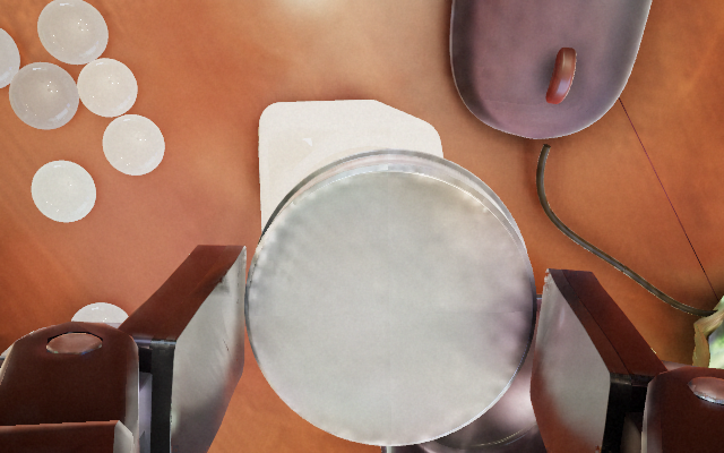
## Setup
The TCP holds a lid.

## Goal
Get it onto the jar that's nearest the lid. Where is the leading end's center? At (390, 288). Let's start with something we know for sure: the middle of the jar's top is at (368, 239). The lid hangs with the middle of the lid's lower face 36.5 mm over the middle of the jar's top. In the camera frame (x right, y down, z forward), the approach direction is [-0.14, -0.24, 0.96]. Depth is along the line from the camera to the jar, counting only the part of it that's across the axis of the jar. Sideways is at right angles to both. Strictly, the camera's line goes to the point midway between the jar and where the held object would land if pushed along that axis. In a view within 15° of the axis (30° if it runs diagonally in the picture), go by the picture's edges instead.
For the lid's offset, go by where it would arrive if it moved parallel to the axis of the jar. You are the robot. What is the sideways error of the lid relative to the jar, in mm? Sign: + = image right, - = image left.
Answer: -0.8 mm
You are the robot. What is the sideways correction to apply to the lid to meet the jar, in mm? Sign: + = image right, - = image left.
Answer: +0.8 mm
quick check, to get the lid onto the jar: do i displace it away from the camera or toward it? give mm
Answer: away from the camera, 2.5 mm
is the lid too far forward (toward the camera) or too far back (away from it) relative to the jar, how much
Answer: too far forward, 2.5 mm
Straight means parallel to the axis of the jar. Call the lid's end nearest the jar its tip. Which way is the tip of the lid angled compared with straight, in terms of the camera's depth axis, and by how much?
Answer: Away from the camera, 5°
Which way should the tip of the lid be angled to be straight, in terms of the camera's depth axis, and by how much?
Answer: Toward the camera, 5°
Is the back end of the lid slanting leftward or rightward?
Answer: It slants leftward.
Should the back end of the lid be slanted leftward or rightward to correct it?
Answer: It should be slanted rightward.
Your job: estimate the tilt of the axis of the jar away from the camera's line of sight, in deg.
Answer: 17 deg
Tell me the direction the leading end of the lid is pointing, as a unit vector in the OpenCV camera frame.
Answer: [0.04, -0.24, 0.97]
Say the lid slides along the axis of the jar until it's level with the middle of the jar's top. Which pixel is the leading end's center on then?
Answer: (359, 231)
